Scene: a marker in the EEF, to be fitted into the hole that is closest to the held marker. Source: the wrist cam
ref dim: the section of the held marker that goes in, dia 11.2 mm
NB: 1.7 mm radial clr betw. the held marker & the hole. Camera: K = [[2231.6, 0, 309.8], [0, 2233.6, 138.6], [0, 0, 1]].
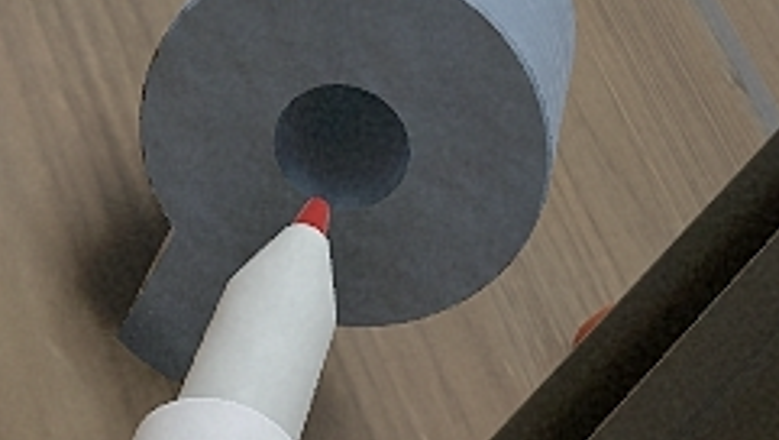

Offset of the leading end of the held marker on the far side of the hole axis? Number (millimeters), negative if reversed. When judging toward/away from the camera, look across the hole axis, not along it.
0.3
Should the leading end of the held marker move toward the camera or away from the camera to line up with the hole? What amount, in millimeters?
Toward, 0.3 mm
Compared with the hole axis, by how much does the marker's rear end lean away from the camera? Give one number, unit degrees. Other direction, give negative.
10.5
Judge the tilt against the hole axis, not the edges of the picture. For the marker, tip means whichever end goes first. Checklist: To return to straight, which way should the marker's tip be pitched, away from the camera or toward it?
The tip should be pitched 10.5° away from the camera.
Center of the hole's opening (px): (341, 147)
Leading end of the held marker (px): (319, 201)
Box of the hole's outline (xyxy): [273, 84, 410, 209]
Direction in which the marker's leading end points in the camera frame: [0.23, -0.57, 0.79]
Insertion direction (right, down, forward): [0.18, -0.42, 0.89]
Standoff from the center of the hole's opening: 12.2 mm
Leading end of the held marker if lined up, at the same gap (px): (321, 199)
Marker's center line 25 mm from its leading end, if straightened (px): (271, 326)
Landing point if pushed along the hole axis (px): (340, 149)
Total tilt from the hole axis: 10.6 degrees
